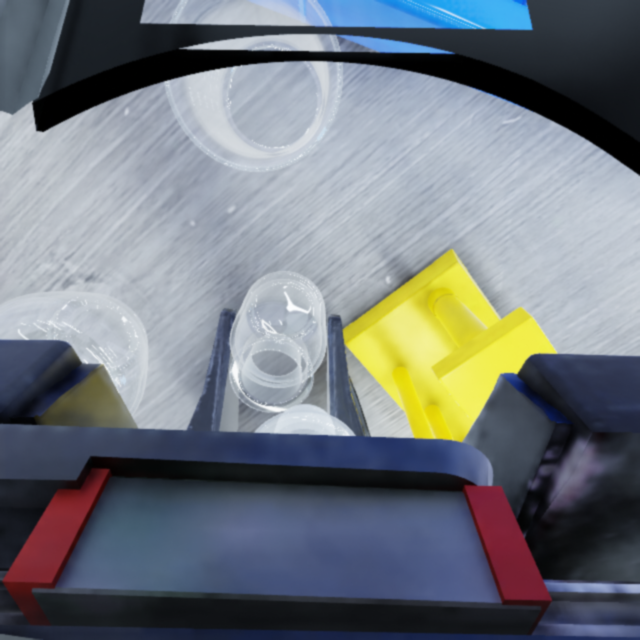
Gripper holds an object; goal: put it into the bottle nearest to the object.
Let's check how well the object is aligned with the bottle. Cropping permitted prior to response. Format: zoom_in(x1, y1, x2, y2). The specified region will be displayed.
zoom_in(170, 320, 400, 550)
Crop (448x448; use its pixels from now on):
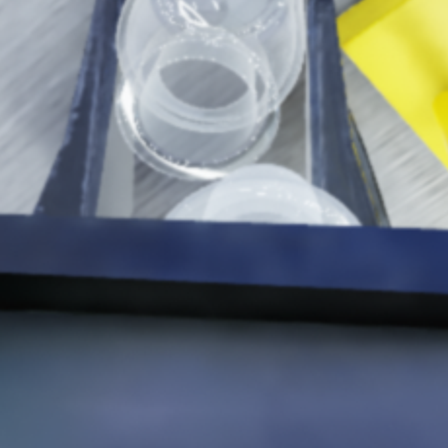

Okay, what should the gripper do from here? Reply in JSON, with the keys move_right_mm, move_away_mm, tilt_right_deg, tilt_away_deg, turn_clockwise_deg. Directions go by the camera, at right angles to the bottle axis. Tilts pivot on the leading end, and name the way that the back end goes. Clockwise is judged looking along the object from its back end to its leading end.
{"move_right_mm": -14.9, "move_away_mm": -11.1, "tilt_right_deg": 0, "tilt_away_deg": 5, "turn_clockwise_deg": 0}

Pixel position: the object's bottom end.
(263, 214)

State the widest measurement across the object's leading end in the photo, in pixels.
114

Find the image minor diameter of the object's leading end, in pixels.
99

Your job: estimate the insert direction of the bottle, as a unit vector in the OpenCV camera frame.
[-0.01, -0.37, 0.93]

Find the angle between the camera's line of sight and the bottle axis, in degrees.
30

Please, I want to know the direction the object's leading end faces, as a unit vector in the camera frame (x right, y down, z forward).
[-0.02, -0.30, 0.95]

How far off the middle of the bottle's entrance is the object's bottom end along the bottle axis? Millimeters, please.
16 mm

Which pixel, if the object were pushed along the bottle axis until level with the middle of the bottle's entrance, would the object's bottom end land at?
(264, 167)

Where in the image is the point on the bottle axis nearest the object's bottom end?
(188, 156)
